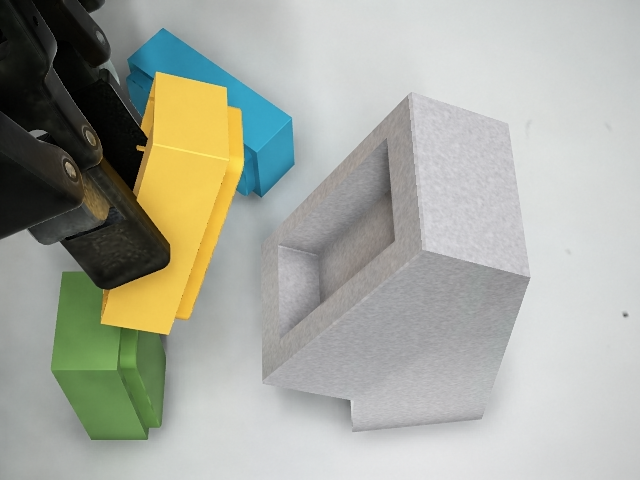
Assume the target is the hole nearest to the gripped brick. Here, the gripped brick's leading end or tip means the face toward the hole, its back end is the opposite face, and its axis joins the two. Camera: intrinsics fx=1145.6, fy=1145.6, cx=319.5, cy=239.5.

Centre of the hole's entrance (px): (330, 243)
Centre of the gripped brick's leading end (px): (213, 217)
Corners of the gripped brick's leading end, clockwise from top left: (241, 103), (245, 165), (187, 325), (187, 261)
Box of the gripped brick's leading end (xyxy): [187, 103, 245, 325]
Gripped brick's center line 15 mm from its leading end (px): (159, 207)
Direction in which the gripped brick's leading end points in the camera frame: [0.95, 0.18, 0.27]
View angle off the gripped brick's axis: 80 deg
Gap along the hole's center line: 35 mm
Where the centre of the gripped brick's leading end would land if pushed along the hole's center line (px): (324, 245)
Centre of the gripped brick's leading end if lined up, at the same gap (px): (219, 215)
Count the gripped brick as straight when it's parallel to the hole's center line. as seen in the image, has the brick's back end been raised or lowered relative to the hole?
it's been lowered.
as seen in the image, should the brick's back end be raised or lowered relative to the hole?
it should be raised.
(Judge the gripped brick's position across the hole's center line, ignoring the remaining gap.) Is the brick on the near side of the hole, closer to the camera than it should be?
No
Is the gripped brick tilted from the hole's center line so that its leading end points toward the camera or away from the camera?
Toward
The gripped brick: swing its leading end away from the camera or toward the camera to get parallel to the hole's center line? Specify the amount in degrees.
10 deg away
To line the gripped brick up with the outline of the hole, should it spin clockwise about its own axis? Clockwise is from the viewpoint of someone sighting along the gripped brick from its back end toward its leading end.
Yes
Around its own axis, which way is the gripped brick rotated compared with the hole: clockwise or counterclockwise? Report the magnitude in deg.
17 deg counterclockwise
